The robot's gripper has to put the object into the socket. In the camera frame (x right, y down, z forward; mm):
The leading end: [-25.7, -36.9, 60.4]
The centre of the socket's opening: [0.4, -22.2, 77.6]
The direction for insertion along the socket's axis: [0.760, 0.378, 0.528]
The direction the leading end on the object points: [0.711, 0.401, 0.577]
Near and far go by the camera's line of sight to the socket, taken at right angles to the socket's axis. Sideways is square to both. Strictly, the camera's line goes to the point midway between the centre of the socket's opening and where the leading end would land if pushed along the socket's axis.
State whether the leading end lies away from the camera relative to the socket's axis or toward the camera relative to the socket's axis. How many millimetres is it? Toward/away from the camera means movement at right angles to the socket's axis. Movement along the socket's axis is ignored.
Away, 2 mm
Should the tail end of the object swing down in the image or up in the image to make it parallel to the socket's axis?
Down
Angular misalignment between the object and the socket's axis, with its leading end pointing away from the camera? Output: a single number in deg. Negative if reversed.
+3
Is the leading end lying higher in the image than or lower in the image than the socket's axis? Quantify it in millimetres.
Higher, 1 mm
